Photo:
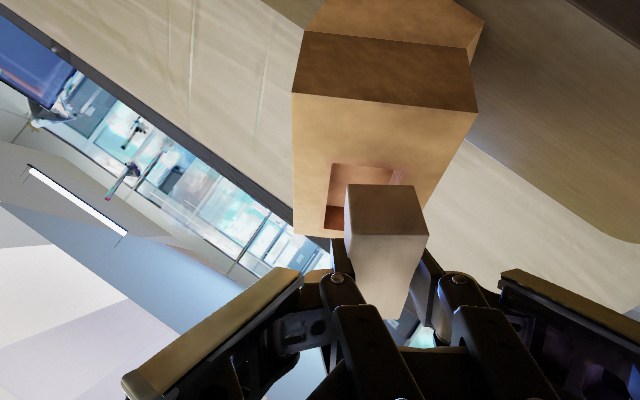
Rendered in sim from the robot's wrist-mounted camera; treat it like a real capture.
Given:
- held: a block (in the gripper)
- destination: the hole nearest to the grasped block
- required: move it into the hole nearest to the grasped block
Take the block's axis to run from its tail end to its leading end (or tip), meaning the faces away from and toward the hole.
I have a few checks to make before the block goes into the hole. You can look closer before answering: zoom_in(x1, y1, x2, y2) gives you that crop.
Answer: zoom_in(190, 30, 490, 330)
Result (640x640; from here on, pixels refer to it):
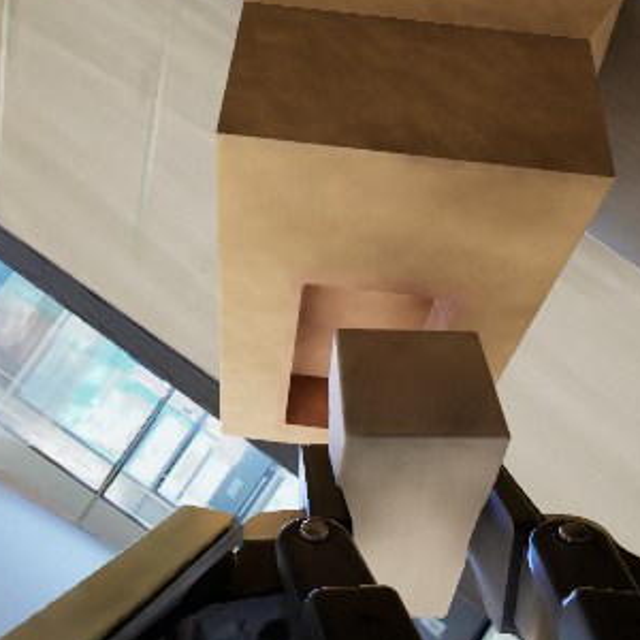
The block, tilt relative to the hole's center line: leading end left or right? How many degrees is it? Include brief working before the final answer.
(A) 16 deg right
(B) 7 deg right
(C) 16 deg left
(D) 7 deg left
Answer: Leading end at (386, 431)
20 mm back along its center line: (397, 502)
If it were straight, that would be at (383, 514)
The difference has a component of 12.6 px right
At about 4.81 px/mm, that's 12.6 / 4.81 = 2.6 mm
Its tail end leans asin(2.6 / 20) = 7° that way, so its leading end points left
=> D
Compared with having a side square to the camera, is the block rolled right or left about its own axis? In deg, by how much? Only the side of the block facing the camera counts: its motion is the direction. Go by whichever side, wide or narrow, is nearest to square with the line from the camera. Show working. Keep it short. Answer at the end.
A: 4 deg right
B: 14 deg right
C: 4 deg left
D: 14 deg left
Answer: Across its leading end, its midline runs from (322, 430) to (449, 432)
Square to the camera, that would run from (322, 440) to (450, 422)
So it's rolled about 14° right
=> B
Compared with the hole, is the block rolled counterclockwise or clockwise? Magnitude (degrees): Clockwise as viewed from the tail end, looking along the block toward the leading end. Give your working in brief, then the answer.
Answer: Across its leading end, its midline runs from (322, 430) to (449, 432)
Matched to the hole, that would run from (322, 429) to (449, 433)
So it's rolled about 1° counterclockwise
=> counterclockwise, 1 deg
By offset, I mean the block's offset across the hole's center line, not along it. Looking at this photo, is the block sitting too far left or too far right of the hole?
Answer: It's sitting too far right.
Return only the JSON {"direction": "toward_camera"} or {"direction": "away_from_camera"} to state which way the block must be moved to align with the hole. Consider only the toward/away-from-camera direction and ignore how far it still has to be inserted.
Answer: {"direction": "away_from_camera"}
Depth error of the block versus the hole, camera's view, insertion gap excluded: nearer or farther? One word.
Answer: nearer
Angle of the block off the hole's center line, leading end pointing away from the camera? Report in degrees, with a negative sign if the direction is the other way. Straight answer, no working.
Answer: +15
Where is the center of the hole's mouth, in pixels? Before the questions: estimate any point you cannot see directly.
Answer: (359, 371)
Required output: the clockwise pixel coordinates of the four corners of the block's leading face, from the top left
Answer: (334, 326), (479, 329), (426, 513), (312, 512)
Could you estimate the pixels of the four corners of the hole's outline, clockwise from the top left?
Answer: (302, 282), (459, 300), (401, 437), (284, 424)
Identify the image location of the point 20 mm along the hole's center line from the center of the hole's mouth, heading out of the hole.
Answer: (355, 441)
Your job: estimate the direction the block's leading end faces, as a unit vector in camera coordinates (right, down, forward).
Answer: [-0.01, -0.67, 0.74]
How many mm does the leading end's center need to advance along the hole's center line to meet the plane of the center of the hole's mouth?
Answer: 21.7 mm
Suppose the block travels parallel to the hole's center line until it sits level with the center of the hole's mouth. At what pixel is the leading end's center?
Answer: (388, 351)
